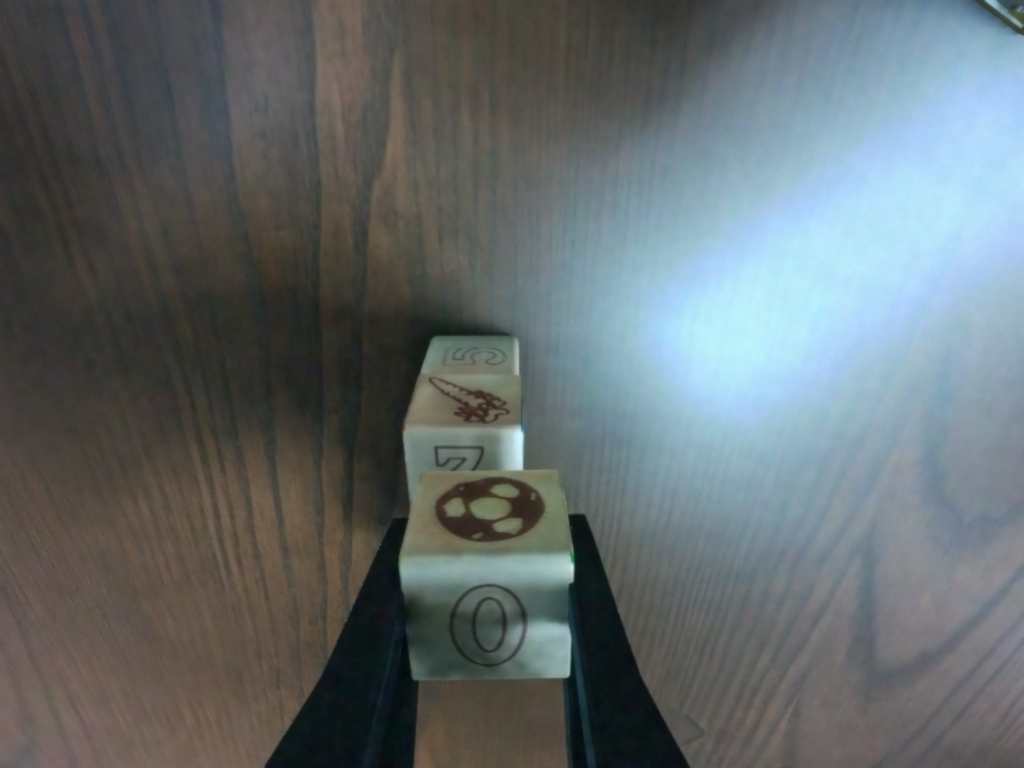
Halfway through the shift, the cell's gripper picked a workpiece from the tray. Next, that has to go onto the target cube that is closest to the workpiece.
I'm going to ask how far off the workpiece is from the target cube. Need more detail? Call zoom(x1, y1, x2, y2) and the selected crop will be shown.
zoom(310, 310, 710, 710)
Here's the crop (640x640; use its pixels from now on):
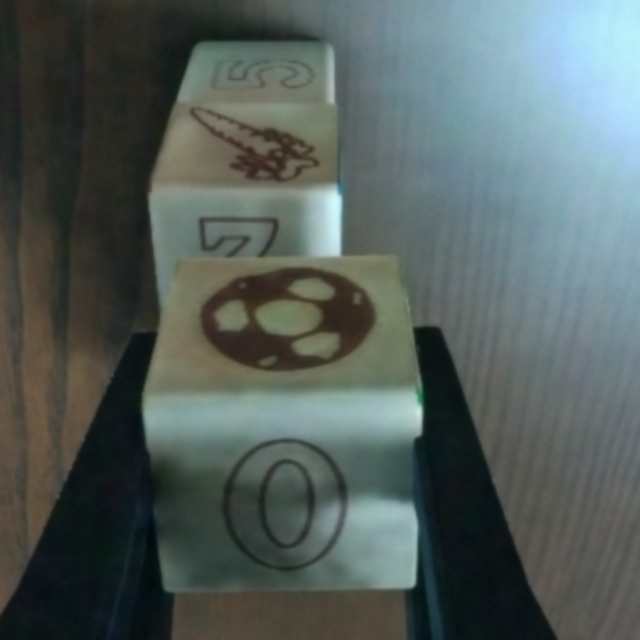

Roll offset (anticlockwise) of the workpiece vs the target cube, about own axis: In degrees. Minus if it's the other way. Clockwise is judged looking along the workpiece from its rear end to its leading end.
1

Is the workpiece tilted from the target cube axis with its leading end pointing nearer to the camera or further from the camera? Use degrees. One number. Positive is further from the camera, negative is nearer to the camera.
5

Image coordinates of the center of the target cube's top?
(247, 266)

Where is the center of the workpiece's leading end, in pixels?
(291, 340)

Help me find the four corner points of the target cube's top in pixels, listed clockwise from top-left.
(145, 188), (343, 191), (340, 336), (160, 334)

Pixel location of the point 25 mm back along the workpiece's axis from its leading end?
(287, 472)

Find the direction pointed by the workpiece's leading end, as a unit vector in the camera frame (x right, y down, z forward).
[-0.01, -0.40, 0.92]

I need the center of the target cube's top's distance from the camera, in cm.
14.7 cm

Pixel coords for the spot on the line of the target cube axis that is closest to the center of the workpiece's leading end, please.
(237, 340)
